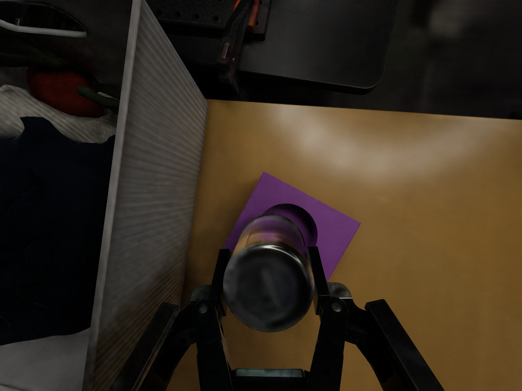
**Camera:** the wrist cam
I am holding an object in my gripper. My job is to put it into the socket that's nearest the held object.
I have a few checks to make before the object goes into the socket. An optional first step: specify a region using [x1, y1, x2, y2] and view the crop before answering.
[200, 140, 370, 310]
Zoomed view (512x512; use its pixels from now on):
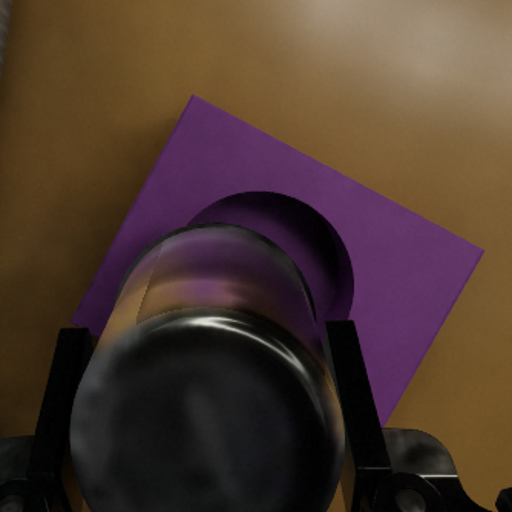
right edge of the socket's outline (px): (354, 285)
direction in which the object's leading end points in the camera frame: [0.06, 0.00, 1.00]
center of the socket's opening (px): (259, 284)
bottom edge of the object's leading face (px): (213, 424)
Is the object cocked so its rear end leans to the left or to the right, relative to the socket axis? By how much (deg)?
1° right
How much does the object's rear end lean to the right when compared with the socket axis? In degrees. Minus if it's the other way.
1
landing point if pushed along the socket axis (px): (215, 307)
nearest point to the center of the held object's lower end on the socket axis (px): (261, 297)
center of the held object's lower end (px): (213, 323)
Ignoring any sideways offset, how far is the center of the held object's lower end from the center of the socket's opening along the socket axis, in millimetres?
Hard to tell when looking along the axis: about 17 to 41 mm. A side view would help.
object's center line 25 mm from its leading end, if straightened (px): (210, 345)
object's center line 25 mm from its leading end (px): (212, 344)
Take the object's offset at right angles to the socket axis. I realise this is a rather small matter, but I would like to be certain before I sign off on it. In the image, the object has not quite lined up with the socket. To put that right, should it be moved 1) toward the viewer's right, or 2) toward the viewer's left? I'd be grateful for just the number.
1
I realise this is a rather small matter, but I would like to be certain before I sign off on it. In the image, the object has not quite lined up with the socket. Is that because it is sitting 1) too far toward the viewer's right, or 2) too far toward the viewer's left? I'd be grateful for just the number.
2
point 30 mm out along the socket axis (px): (262, 303)
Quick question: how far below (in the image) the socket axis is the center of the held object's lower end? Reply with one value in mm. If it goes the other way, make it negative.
9
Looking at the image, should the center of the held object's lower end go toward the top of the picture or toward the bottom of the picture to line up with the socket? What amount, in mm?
9 mm up
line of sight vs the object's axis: 14°
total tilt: 1°
